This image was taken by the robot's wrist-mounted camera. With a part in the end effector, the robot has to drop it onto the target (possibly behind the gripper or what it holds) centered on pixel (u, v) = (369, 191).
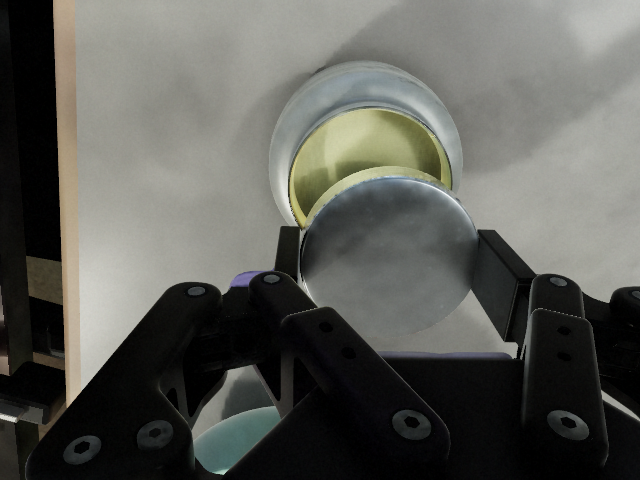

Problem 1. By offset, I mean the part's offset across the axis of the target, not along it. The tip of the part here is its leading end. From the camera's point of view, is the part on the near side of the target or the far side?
The far side.
